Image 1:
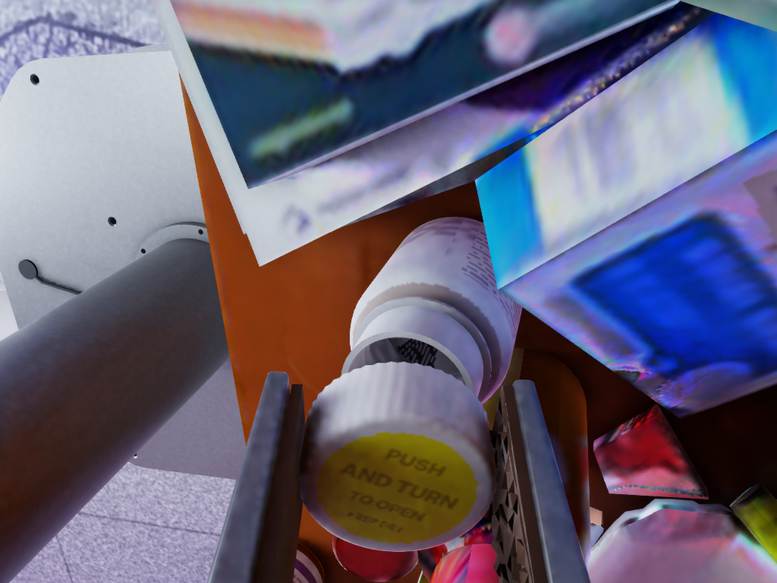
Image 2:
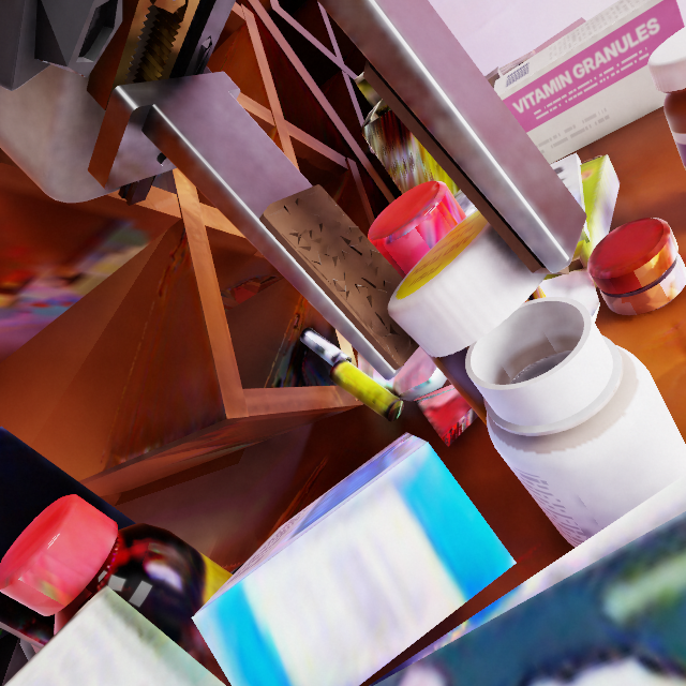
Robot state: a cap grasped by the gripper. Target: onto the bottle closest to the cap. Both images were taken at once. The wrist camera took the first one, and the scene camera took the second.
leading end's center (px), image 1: [397, 433]
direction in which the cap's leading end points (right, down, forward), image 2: [0.71, 0.68, 0.16]
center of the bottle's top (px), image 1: [406, 393]
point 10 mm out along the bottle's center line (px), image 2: [504, 310]
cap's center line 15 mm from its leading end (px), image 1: [396, 491]
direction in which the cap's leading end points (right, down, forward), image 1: [0.02, -0.53, 0.85]
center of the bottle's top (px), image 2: [523, 340]
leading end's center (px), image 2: [487, 297]
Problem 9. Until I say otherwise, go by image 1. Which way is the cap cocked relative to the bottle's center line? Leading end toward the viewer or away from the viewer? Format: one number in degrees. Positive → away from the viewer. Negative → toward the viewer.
-3
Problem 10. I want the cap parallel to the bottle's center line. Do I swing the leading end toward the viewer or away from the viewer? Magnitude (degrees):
away, 3°
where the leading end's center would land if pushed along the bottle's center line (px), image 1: [414, 395]
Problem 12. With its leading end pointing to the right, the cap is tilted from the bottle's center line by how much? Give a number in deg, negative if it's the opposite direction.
-16
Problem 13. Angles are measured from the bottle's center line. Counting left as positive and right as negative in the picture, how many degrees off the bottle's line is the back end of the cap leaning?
-16°
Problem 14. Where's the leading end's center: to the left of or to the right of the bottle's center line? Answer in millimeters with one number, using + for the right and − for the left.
2
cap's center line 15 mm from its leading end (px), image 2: [443, 251]
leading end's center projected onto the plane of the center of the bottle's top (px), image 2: [516, 342]
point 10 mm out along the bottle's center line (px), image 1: [394, 418]
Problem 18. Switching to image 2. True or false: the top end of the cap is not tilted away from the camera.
False
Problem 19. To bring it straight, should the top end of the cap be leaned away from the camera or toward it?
Lean it 13 degrees toward the camera.
